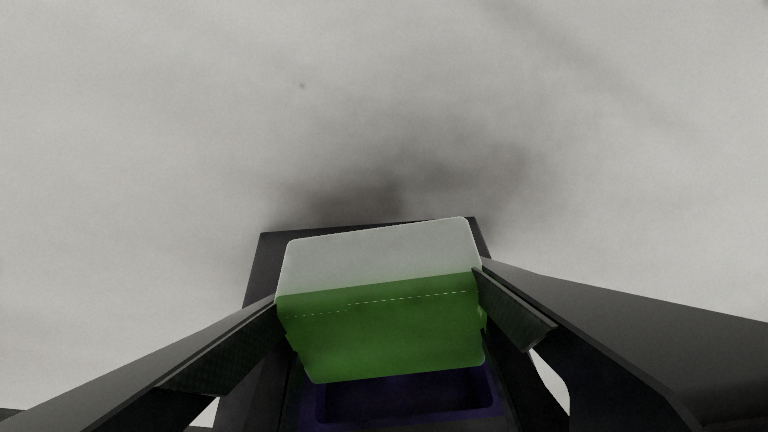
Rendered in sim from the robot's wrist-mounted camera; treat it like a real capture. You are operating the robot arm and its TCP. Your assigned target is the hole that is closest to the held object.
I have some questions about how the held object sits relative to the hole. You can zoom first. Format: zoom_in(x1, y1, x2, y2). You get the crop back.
zoom_in(280, 122, 590, 432)
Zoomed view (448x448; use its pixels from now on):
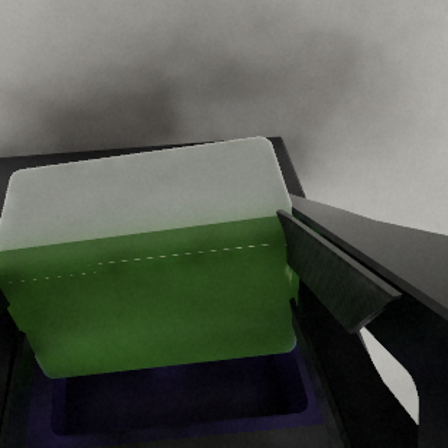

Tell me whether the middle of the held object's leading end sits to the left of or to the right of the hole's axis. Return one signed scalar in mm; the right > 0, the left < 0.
-1.8

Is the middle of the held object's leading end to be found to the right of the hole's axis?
no

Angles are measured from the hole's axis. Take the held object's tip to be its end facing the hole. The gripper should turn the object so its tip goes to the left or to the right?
So the tip goes to the left.

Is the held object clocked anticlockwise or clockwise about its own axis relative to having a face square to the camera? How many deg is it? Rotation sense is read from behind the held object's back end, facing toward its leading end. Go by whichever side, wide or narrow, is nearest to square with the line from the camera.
8 degrees clockwise

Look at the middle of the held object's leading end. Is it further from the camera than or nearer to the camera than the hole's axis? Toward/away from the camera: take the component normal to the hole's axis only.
further

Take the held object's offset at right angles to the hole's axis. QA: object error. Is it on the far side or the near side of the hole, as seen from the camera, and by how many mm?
Far side, 6.8 mm

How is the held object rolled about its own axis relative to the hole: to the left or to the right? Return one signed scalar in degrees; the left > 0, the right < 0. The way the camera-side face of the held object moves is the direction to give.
2

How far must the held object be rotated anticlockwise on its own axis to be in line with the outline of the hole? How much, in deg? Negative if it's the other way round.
2
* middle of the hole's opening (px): [174, 358]
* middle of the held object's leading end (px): [165, 312]
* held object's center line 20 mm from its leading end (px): [152, 257]
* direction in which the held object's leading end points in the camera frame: [0.15, 0.76, 0.64]
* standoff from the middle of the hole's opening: 7.6 mm
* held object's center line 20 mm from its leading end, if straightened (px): [164, 258]
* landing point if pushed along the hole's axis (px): [166, 330]
